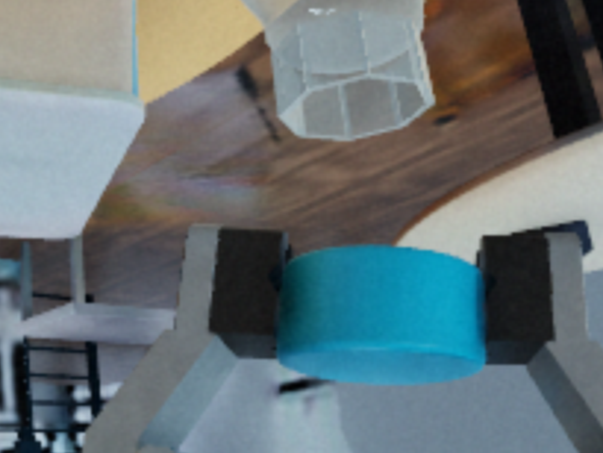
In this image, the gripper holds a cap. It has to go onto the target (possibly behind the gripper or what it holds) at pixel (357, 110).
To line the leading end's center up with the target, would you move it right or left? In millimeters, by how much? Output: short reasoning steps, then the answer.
Leading end at (383,274), target at (357,110)
Gap along the axis ≈ 26.3 mm
Pushed straight on, it lands at (356,120)
Its miss has a component of 2.5 px left
Scale that way ≈ 6.13 px/mm
Offset = 2.5 / 6.13 = 0.4 mm
Answer: right, 0.4 mm

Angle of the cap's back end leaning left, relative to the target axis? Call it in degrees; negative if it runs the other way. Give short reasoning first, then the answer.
Leading end at (383,274)
10 mm back along its center line: (381,337)
If it were straight, that would be at (394,337)
The difference has a component of 13.0 px left
At about 6.68 px/mm, that's 13.0 / 6.68 = 1.9 mm
Its back end leans asin(1.9 / 10) = 11° that way, so its leading end points right
Answer: 11

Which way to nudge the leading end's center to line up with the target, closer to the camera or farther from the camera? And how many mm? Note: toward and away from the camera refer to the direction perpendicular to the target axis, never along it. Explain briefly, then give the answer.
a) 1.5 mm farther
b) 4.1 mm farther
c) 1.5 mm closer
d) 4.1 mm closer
Leading end at (383,274), target at (357,110)
Gap along the axis ≈ 26.3 mm
Pushed straight on, it lands at (356,120)
Its miss has a component of 10.0 px farther from the camera
Scale that way ≈ 2.42 px/mm
Offset = 10.0 / 2.42 = 4.1 mm
Answer: d

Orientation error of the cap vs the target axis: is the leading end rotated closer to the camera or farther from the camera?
farther
